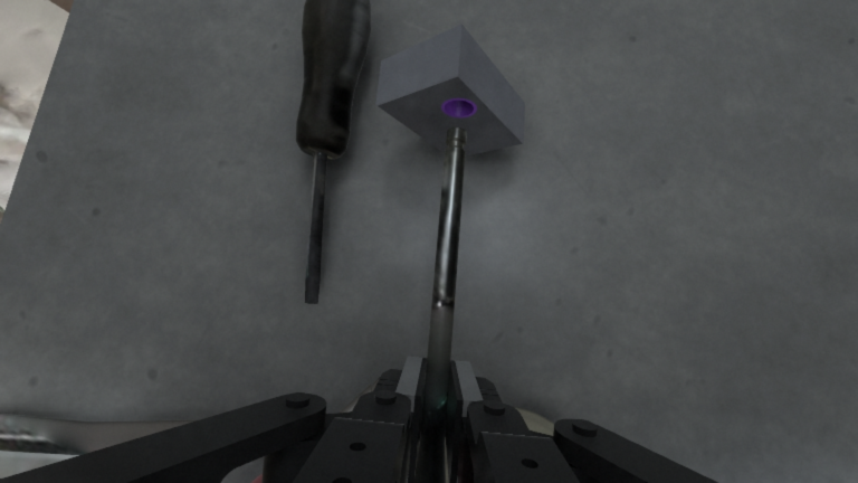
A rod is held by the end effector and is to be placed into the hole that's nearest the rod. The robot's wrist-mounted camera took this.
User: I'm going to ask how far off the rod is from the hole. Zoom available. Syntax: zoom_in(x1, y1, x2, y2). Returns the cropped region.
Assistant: zoom_in(380, 90, 520, 230)
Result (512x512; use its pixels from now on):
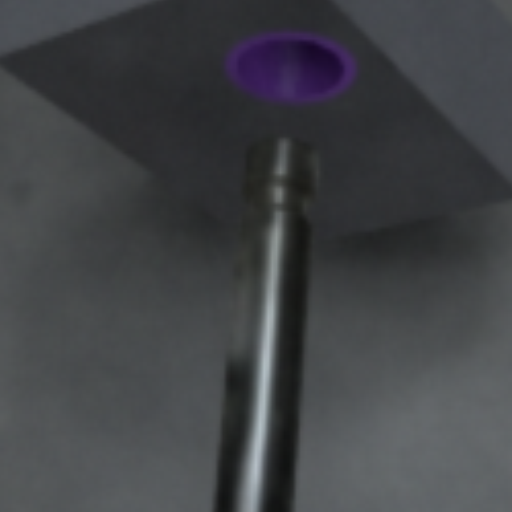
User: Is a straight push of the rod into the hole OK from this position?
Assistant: No. Tilt the rod's back end 4 degrees away from the camera, pivoting on its leading end. Then guide it straight in.
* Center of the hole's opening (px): (290, 69)
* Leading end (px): (281, 154)
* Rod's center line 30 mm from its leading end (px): (261, 414)
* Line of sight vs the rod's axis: 59 degrees
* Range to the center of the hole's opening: 16.2 cm
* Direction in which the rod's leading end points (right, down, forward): [0.09, -0.96, 0.26]
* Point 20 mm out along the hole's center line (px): (277, 239)
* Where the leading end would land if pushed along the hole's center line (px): (288, 71)
